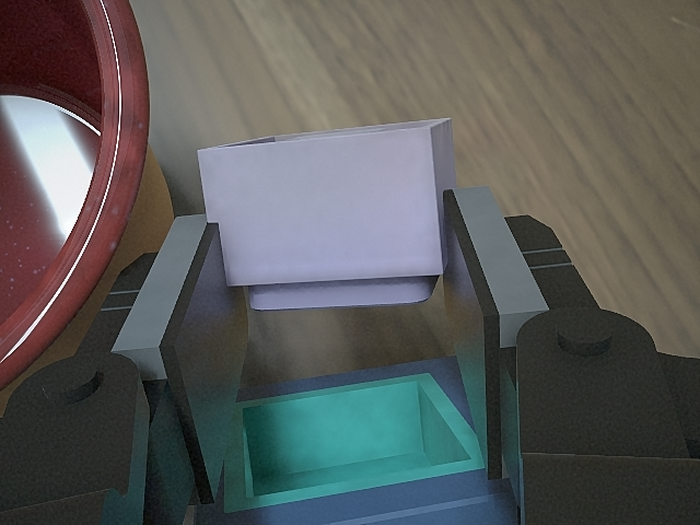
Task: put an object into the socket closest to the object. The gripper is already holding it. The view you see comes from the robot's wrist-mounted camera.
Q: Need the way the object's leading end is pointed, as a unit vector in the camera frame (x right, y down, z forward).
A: [0.11, 0.97, 0.20]
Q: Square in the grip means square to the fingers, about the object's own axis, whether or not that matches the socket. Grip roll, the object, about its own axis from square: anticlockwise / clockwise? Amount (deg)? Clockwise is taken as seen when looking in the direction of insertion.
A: Clockwise, 11°
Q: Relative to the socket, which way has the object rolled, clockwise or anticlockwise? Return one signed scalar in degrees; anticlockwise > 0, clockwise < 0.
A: -21
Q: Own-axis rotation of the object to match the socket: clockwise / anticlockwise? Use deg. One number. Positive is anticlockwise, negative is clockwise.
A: 21
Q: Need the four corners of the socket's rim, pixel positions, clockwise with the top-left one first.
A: [242, 408], [417, 380], [471, 459], [246, 498]
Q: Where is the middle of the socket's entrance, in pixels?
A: [344, 430]
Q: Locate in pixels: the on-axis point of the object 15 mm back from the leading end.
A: [343, 190]
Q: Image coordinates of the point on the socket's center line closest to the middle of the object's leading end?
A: [328, 288]
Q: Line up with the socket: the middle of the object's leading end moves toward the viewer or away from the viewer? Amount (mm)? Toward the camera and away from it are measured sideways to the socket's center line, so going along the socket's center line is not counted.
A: Toward, 0.3 mm
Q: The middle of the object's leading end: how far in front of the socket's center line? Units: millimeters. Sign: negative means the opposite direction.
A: -0.3
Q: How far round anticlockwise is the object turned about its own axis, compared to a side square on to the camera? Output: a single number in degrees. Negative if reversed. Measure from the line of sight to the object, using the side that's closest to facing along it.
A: -13
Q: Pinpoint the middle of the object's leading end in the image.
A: [353, 285]
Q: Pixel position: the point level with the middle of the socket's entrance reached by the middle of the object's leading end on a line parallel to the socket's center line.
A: [368, 427]
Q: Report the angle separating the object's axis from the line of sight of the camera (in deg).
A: 77°
